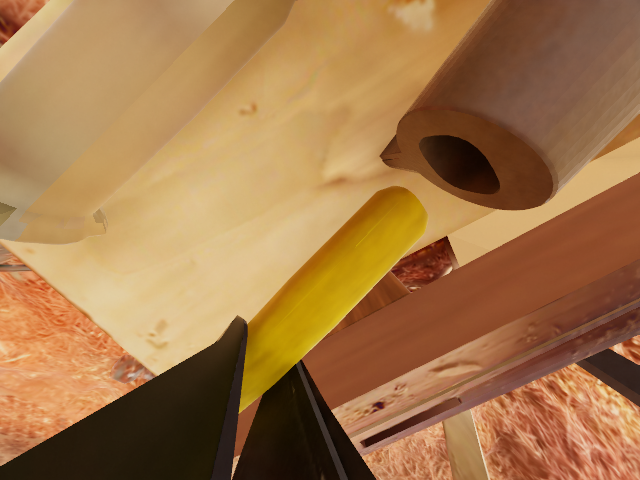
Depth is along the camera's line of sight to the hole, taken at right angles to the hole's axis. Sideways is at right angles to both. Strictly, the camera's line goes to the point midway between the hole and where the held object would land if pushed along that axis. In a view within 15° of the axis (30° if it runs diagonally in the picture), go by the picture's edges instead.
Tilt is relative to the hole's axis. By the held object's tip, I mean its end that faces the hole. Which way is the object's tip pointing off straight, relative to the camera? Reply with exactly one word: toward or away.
away
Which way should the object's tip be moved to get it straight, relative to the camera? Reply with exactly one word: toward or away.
toward
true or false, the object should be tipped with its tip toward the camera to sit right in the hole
true
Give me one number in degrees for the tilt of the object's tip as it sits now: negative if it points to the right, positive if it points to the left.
-4°
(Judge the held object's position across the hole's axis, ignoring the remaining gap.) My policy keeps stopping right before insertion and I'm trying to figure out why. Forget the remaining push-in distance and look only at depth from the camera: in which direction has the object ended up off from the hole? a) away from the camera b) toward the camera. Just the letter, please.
a
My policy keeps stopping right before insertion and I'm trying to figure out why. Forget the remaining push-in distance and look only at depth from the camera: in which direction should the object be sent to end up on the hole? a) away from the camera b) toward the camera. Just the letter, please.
b
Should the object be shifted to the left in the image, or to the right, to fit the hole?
It should be shifted to the right.
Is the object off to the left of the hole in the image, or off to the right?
It's off to the left.
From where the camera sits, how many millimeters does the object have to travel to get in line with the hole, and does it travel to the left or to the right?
3.8 mm, to the right
